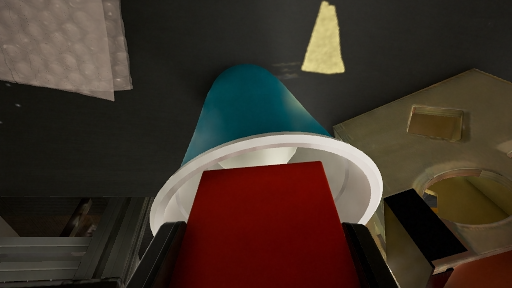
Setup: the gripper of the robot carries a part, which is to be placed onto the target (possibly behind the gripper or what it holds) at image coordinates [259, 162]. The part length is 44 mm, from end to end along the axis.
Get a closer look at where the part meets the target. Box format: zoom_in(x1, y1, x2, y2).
zoom_in(180, 28, 440, 288)
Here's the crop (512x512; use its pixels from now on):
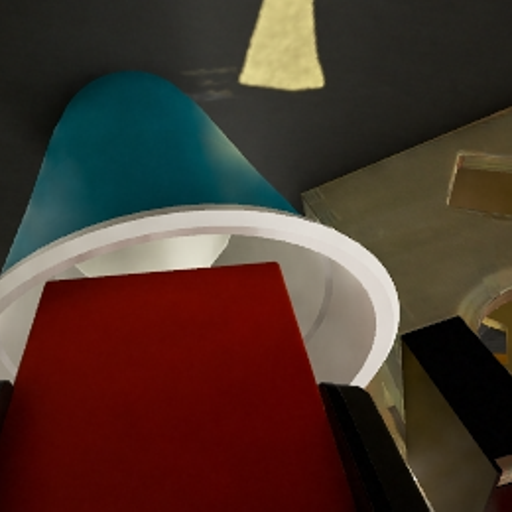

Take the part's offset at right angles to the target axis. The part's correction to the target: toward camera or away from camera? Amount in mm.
Away from camera, 12.5 mm.

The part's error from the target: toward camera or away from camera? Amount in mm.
Toward camera, 12.5 mm.

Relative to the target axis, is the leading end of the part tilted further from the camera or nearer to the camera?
Further

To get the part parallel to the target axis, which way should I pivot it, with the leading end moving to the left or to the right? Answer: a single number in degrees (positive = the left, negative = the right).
9

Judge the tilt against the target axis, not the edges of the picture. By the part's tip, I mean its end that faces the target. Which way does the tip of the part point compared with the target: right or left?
Right

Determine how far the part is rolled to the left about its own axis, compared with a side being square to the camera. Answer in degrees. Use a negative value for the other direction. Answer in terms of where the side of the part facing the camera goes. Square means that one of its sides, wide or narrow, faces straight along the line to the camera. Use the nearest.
6

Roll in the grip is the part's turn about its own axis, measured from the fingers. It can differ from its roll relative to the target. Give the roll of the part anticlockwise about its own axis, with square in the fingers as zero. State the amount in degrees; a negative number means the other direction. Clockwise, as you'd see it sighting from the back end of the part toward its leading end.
6

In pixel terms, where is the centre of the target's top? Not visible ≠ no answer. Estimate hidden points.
(156, 264)

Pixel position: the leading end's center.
(171, 342)

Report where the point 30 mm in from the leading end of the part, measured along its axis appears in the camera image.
(173, 497)

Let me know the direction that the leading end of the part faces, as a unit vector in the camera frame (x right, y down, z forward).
[0.03, -0.62, 0.79]

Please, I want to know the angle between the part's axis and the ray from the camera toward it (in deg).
53°

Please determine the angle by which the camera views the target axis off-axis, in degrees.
45°

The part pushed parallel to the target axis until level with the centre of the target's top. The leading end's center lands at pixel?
(149, 233)
